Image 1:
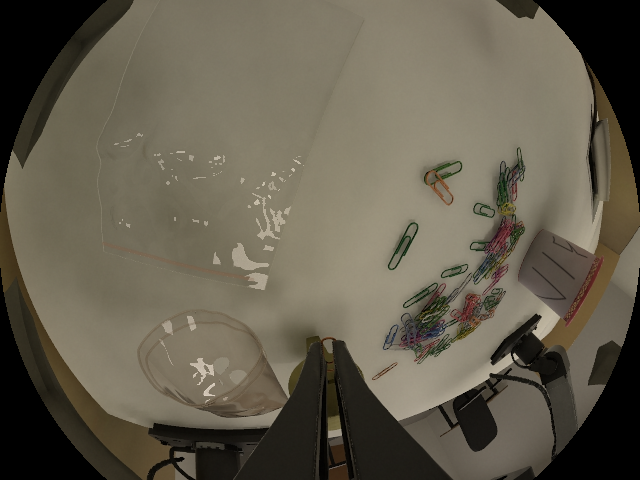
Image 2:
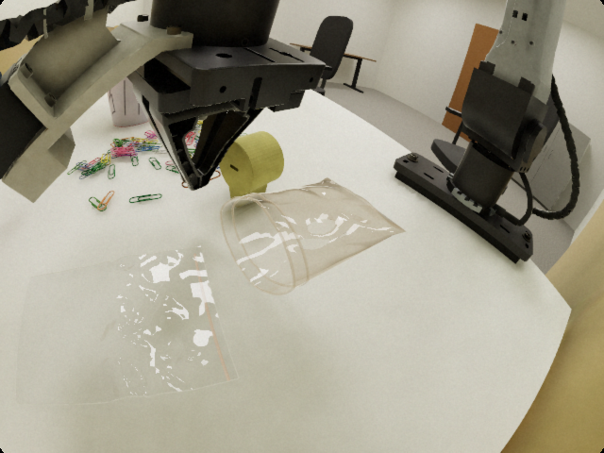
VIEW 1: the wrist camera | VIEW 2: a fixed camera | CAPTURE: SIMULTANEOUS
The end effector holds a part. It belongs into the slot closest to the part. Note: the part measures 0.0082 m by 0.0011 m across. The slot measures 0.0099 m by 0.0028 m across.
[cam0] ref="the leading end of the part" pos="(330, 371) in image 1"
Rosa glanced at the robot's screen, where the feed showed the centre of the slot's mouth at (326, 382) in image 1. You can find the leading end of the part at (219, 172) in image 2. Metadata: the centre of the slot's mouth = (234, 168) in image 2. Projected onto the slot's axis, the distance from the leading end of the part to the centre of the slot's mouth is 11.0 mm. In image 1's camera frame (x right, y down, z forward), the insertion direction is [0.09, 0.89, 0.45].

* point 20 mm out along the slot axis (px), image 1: (323, 365)
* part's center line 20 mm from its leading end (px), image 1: (328, 351)
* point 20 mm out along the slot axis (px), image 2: (212, 176)
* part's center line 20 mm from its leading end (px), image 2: (196, 180)
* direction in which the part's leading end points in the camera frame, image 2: [0.63, -0.41, 0.66]
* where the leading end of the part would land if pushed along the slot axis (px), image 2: (231, 167)
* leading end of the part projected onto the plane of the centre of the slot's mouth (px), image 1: (331, 379)
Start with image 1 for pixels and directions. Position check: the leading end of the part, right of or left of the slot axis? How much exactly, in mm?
3.0 mm right
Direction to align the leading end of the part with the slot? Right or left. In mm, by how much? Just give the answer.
3.0 mm left
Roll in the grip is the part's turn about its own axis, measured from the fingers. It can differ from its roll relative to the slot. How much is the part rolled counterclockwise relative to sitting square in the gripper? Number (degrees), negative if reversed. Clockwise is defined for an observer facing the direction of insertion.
0.7
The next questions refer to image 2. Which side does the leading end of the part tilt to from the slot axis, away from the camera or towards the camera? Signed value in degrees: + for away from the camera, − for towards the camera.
0.9
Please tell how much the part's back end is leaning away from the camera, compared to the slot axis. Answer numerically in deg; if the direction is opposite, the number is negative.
-0.9
